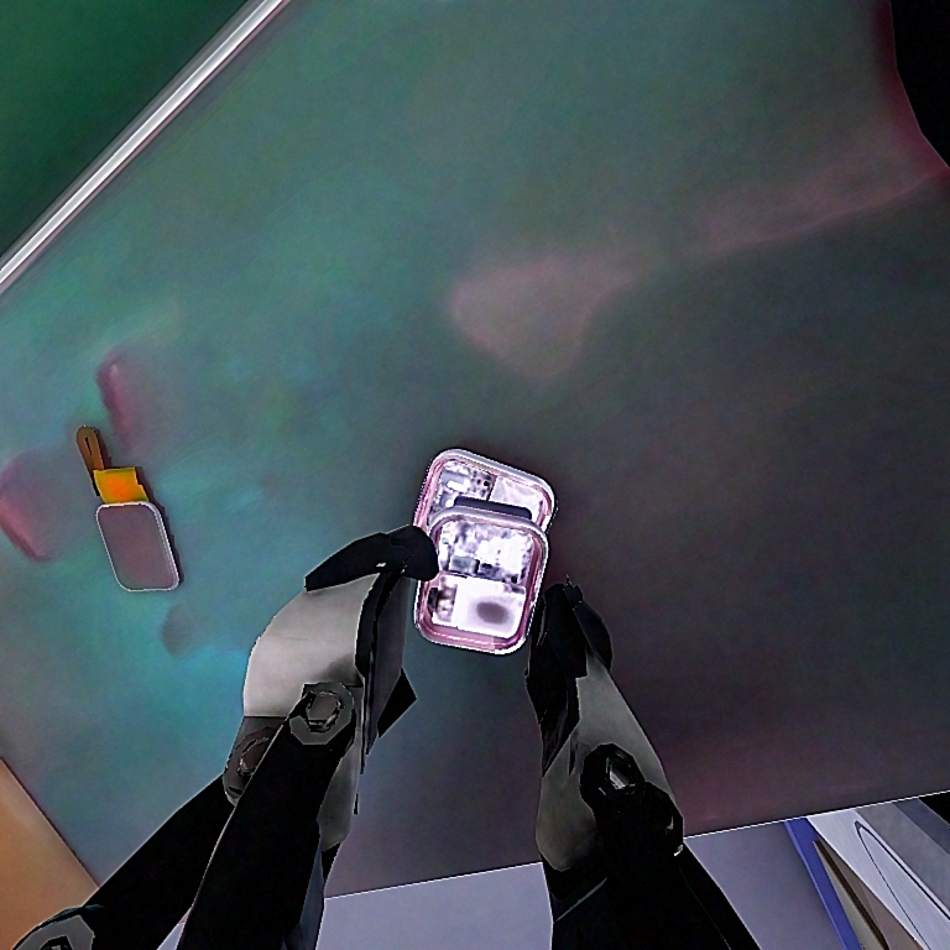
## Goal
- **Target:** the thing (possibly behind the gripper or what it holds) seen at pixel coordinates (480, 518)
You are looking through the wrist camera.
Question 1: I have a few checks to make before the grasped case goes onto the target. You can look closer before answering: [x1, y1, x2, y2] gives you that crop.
[200, 340, 600, 740]
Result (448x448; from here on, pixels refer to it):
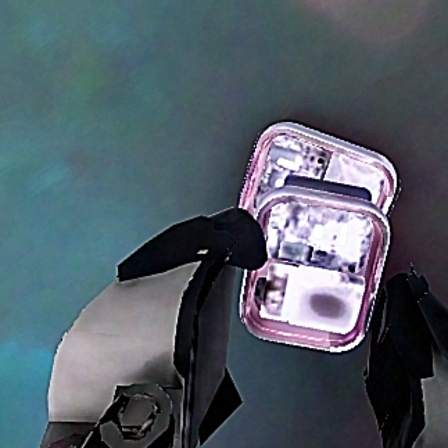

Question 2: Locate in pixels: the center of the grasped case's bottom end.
(312, 255)

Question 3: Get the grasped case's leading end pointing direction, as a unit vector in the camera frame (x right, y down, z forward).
[0.02, -0.21, 0.98]

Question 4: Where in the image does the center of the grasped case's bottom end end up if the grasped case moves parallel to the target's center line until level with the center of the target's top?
(314, 250)

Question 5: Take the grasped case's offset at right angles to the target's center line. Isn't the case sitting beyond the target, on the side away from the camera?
Yes

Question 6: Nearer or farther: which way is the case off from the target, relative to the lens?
Farther

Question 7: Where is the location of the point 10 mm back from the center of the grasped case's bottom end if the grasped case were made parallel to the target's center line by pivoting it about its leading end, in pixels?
(307, 272)

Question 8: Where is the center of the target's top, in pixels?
(313, 199)

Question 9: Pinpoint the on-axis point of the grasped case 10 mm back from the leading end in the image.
(312, 272)

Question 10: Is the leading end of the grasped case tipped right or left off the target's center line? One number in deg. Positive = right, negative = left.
-8

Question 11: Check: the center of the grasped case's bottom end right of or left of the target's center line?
right

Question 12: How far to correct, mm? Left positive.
6.0 mm

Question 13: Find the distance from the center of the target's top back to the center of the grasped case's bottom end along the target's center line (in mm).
4.0 mm
